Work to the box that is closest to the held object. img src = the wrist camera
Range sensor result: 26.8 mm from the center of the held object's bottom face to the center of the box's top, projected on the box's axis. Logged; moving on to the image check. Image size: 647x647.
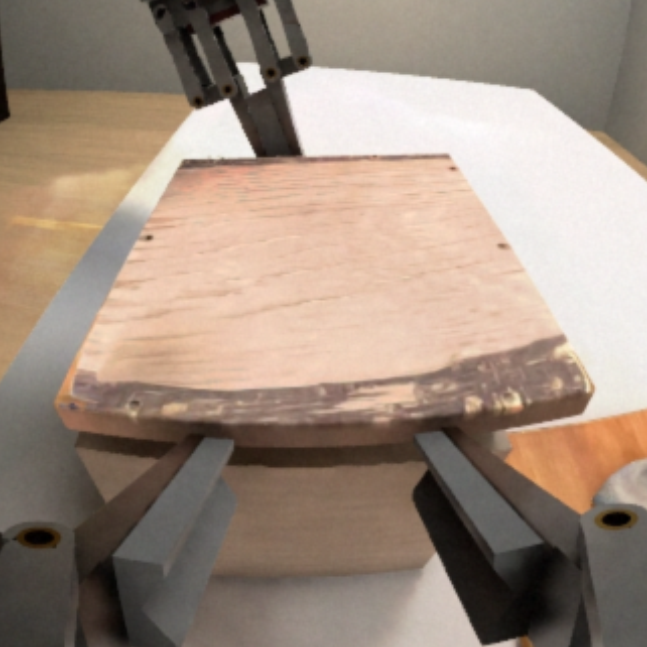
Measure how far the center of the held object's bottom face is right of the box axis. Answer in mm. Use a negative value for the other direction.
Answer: 10

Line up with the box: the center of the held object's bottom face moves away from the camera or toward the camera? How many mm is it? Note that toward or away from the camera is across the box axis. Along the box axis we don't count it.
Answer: Away, 9 mm

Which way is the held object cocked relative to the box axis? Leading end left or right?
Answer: Right

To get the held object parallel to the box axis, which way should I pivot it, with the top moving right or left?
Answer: Right
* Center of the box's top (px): (293, 299)
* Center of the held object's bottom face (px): (320, 265)
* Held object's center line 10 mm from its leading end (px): (320, 244)
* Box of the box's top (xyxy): [72, 200, 515, 449]
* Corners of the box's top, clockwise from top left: (167, 200), (413, 209), (515, 449), (72, 447)
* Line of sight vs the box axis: 49°
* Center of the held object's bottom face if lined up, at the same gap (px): (296, 250)
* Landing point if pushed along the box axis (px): (315, 315)
